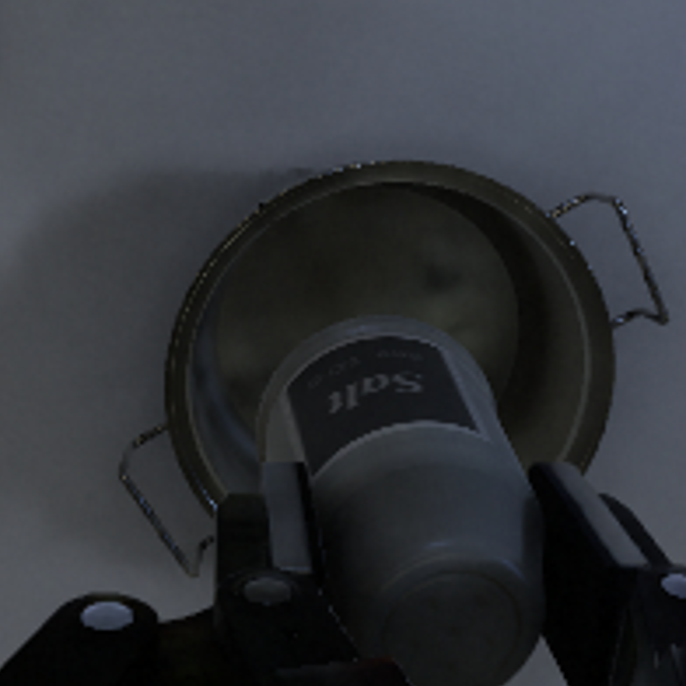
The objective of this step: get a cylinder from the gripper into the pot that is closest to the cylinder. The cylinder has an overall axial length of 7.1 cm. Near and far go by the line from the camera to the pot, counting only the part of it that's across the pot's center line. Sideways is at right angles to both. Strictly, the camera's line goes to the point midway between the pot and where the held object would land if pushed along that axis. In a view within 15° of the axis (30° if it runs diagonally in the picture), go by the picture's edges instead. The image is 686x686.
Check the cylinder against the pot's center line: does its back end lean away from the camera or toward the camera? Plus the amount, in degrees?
0 deg
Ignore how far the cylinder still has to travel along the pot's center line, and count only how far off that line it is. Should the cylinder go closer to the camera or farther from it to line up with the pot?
Farther
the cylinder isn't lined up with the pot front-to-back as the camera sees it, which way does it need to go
back, away from the camera
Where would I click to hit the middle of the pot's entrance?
(396, 392)
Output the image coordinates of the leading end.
(375, 428)
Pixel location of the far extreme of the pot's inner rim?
(469, 566)
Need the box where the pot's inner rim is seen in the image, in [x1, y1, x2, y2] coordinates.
[174, 172, 604, 584]
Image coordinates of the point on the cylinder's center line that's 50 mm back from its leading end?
(422, 557)
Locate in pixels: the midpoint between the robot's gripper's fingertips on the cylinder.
(410, 515)
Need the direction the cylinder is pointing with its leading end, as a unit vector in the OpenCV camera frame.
[0.00, -0.39, 0.92]
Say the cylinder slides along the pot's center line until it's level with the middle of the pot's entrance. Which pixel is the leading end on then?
(356, 380)
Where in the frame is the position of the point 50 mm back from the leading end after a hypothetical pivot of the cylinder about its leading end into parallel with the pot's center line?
(423, 556)
